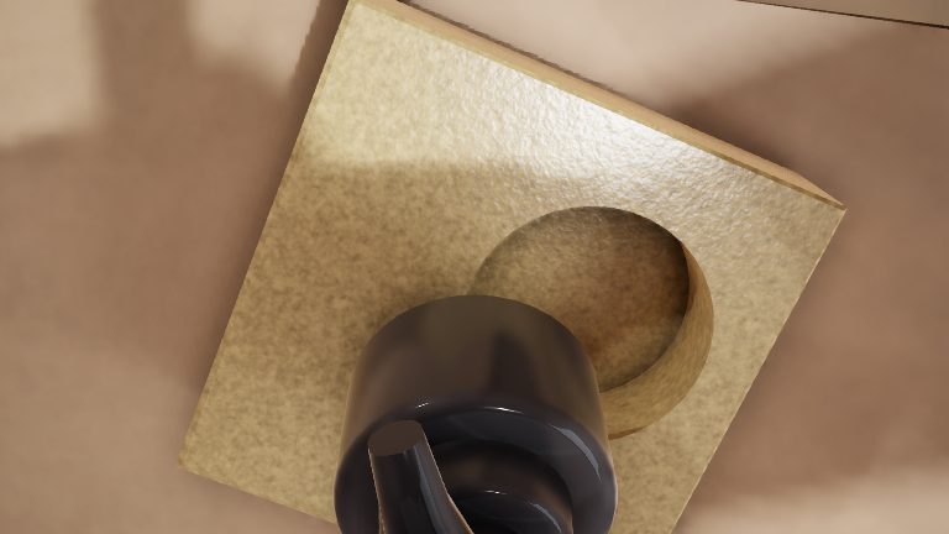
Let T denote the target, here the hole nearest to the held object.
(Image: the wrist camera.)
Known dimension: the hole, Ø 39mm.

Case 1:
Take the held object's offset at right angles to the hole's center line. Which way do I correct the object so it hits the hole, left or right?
right
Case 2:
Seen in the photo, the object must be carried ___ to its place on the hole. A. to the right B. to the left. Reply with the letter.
A
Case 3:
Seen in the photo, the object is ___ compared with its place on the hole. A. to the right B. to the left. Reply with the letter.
B
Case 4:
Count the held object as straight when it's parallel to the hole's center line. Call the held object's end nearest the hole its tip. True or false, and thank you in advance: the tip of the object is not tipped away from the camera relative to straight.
True
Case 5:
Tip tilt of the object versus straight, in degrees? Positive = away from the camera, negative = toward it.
-12°
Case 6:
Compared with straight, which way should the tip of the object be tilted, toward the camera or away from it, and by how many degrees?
Away from the camera, 12°
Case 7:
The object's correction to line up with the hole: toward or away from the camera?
Toward
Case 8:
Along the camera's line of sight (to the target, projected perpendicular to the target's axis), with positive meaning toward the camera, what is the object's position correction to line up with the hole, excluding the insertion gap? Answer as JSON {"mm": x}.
{"mm": 1.7}
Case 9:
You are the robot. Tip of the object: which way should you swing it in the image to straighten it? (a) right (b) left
b
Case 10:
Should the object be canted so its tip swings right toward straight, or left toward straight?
Left
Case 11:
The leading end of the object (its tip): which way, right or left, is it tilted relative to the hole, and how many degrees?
Right, 2°
